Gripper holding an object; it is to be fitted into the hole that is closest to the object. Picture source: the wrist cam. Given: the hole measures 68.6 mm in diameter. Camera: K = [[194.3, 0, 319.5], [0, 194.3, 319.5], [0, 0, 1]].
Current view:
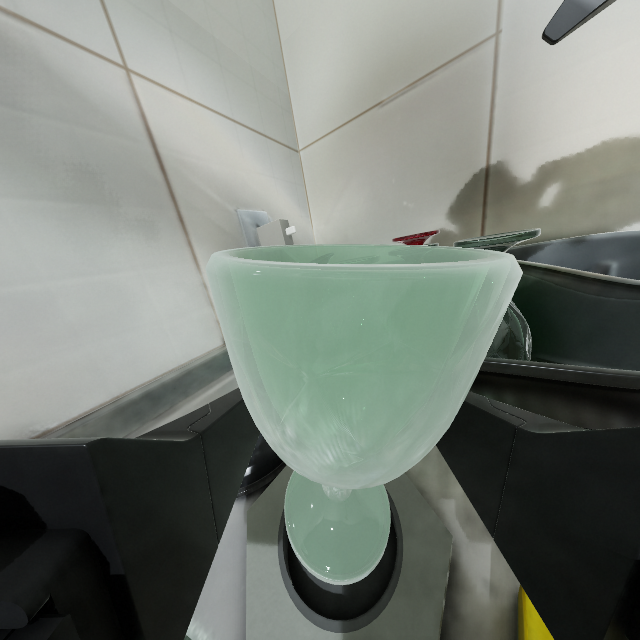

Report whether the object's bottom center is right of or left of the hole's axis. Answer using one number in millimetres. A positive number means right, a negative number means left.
2.1
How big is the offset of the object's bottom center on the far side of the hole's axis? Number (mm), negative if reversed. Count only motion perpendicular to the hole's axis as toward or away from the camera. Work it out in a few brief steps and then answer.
Bottom at (336, 501), hole at (337, 521)
Gap along the axis ≈ 6.6 mm
Pushed straight in, it lands at (337, 507)
Its miss has a component of 12.8 px away from the camera
Scale that way ≈ 1.96 px/mm
Offset = 12.8 / 1.96 = 6.5 mm
Answer: 6.5
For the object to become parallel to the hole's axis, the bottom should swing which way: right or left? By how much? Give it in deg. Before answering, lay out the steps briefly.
Bottom at (336, 501)
50 mm back along its center line: (338, 451)
If it were straight, that would be at (322, 444)
The difference has a component of 13.6 px right
At about 1.83 px/mm, that's 13.6 / 1.83 = 7.4 mm
Its top leans asin(7.4 / 50) = 9° that way, so its bottom points left
Answer: Right, 9°
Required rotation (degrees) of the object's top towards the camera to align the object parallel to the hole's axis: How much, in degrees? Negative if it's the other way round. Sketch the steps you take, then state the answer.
Bottom at (336, 501)
50 mm back along its center line: (338, 451)
If it were straight, that would be at (322, 444)
The difference has a component of 10.6 px towards the camera
At about 1.69 px/mm, that's 10.6 / 1.69 = 6.3 mm
Its top leans asin(6.3 / 50) = 7° that way, so its bottom points away from the camera
Answer: -7
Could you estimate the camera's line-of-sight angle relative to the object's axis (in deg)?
23°
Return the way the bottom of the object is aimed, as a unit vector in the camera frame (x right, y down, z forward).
[0.01, 0.92, 0.40]
